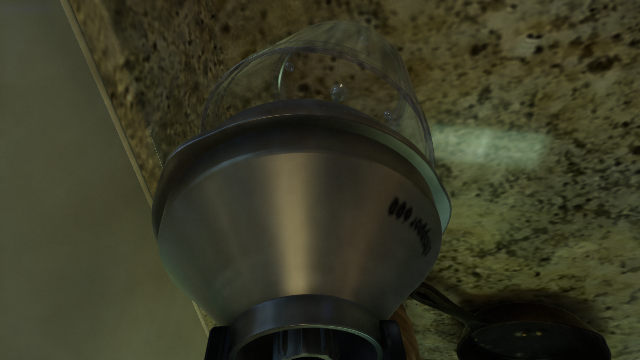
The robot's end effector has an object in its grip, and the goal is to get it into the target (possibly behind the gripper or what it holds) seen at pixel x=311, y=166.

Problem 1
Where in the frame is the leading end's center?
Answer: (302, 199)

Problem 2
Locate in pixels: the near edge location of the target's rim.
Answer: (350, 61)

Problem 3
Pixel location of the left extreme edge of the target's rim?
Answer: (203, 126)

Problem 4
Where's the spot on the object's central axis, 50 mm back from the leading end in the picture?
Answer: (304, 278)

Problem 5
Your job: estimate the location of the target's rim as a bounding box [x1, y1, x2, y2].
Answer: [203, 51, 429, 243]

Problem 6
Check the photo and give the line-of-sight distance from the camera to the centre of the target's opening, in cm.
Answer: 19.8 cm

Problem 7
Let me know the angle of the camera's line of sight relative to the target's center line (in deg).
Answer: 39 degrees

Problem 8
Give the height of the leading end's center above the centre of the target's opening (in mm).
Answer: 20 mm

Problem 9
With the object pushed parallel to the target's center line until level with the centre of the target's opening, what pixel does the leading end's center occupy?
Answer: (310, 177)

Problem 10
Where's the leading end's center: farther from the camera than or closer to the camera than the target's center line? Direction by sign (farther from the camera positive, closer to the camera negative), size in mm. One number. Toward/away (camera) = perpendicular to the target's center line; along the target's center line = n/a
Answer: 8
